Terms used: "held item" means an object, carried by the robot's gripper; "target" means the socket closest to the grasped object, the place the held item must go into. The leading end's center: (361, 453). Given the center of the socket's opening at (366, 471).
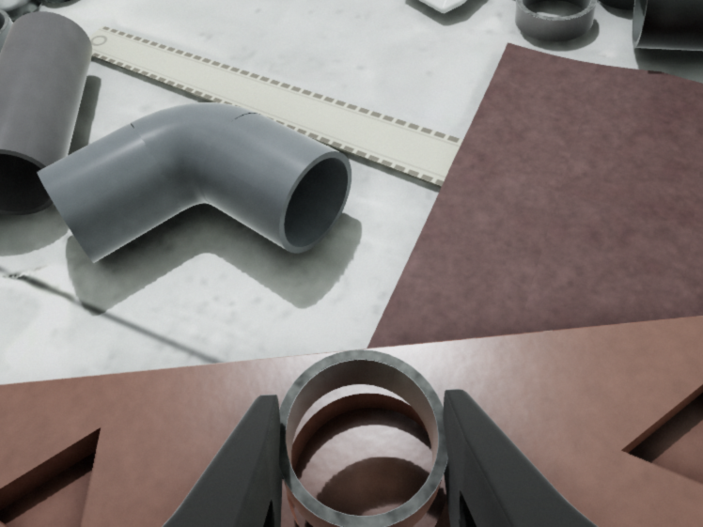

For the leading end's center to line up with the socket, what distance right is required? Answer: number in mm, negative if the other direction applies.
-0.2
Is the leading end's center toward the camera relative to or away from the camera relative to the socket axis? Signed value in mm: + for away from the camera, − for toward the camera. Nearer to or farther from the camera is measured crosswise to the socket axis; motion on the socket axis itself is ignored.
0.1
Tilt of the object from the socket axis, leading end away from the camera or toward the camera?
Away
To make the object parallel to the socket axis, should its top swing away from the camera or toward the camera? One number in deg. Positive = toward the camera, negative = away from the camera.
-5.3
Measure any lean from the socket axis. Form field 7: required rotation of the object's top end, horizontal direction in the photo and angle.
Left, 4.8°
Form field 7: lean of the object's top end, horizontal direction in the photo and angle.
Right, 4.8°
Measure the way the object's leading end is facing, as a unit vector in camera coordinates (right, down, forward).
[0.03, 0.63, 0.77]
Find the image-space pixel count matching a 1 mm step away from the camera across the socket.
5.8
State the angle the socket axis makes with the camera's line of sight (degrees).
19.3°
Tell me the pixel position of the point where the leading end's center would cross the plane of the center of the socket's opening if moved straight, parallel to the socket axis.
(366, 470)
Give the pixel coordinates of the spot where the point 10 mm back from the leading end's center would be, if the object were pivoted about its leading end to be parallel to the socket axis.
(354, 429)
